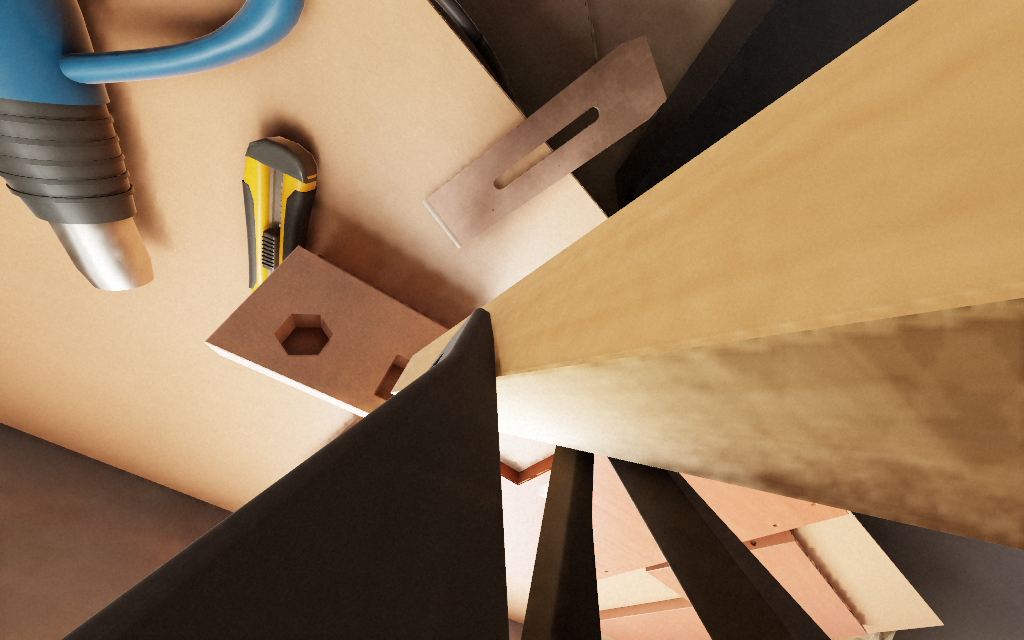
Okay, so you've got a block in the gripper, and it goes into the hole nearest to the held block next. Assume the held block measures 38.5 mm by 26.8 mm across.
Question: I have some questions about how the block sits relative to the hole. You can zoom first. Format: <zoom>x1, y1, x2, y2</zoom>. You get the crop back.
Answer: <zoom>350, 270, 600, 520</zoom>
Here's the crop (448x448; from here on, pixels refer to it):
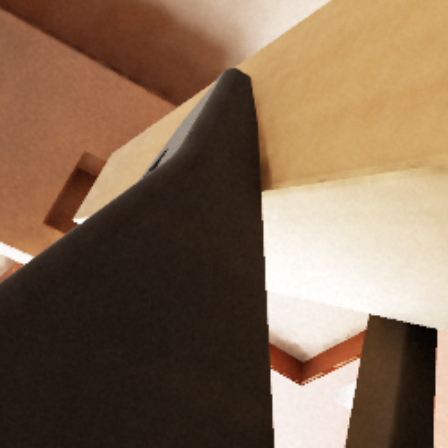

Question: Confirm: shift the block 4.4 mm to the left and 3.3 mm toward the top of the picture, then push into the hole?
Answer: No. Tilt the block's tail end 6.7° toward the top of the picture, pivoting on its leading end. Then make that move, and guide it straight in.

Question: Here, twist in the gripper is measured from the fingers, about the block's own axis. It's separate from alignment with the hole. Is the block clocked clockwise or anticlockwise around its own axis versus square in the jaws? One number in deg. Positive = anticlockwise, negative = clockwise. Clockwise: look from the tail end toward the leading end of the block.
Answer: -0.8
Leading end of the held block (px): (140, 210)
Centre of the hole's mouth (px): (115, 210)
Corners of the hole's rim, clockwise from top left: (84, 150), (179, 198), (145, 270), (42, 223)
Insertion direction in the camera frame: [-0.48, 0.33, 0.82]
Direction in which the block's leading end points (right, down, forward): [-0.45, 0.22, 0.87]
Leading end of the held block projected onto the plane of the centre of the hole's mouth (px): (125, 219)
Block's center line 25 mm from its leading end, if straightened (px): (160, 199)
